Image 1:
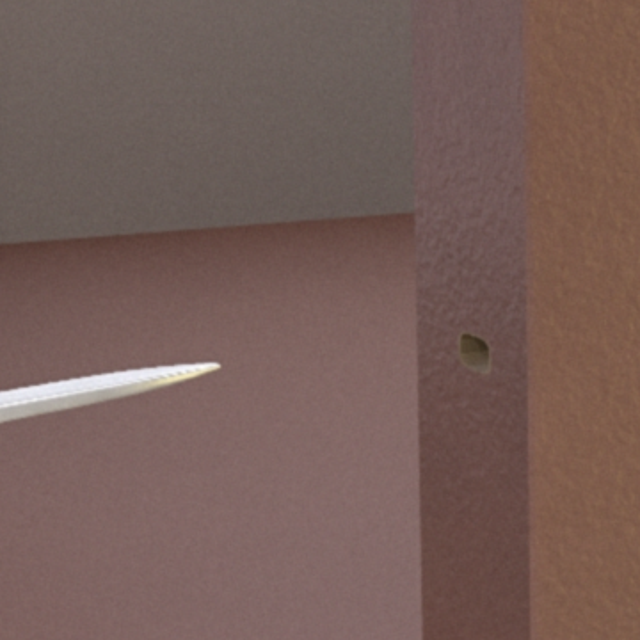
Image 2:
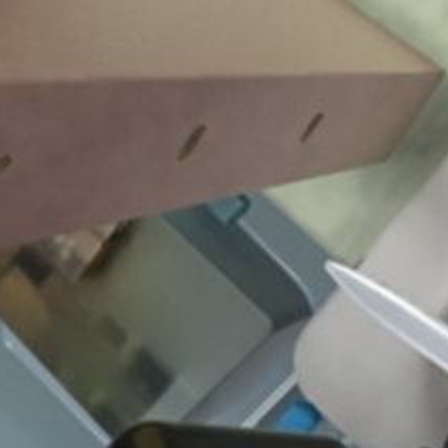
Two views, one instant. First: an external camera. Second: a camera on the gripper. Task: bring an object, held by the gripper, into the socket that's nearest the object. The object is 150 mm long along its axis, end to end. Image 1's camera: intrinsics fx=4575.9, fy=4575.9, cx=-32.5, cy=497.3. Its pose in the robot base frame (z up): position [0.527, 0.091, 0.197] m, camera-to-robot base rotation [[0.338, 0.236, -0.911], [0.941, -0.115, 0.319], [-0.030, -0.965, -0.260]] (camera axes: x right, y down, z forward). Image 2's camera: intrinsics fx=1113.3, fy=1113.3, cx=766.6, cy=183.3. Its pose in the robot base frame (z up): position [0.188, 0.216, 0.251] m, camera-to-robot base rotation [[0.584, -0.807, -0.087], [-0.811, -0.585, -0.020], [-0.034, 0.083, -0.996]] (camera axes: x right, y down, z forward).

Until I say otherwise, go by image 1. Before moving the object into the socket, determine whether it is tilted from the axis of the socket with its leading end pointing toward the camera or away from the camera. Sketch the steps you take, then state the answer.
If it were straight, the object would be seen about 68° from end-on
It's seen about 70° from end-on
Its back end leans 70 - 68 = 2° away from the camera, so its leading end points toward the camera
Final answer: Toward
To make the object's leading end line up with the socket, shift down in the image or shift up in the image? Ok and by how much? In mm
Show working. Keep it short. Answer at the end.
Leading end at (219, 365), socket at (474, 352)
Gap along the axis ≈ 26.2 mm
Pushed straight in, it lands at (463, 337)
Its miss has a component of 16.2 px up in the image
Scale that way ≈ 10.11 px/mm
Offset = 16.2 / 10.11 = 1.6 mm
Final answer: Down, 1.6 mm
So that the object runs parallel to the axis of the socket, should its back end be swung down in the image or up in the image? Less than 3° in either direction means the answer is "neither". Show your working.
Leading end at (219, 365)
10 mm back along its center line: (123, 383)
If it were straight, that would be at (123, 376)
The difference has a component of 7.1 px down in the image
At about 10.35 px/mm, that's 7.1 / 10.35 = 0.7 mm
Its back end leans asin(0.7 / 10) = 4° that way, so its leading end points up in the image
Final answer: Up
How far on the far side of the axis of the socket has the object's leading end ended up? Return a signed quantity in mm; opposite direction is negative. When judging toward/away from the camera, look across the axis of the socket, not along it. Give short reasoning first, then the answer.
Image 1: leading end at (219, 365), socket at (474, 352)
Image 2: leading end at (326, 262), socket at (191, 142)
Let g be the gap along the axis, d the offset away from image 1's camera, and s the offset downward in image 1
s ≈ -1.6 mm
In image 1 it looks 24.7 mm out along the axis: 0.91 g + 0.42 d = 24.7
In image 2 it looks 2.8 mm across the axis (down is positive): 0.82 d - 0.57 s = 2.8
Solving: g = 26.1 mm, d = 2.3 mm
Final answer: 2.3
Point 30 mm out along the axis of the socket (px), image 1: (193, 385)
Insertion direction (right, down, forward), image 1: [0.94, -0.12, 0.32]
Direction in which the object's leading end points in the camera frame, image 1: [0.94, -0.18, 0.28]
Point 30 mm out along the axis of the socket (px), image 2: (360, 262)
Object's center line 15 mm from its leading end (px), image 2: (411, 322)
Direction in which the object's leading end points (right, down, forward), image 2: [-0.80, -0.59, -0.10]
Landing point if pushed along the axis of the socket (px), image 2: (178, 157)
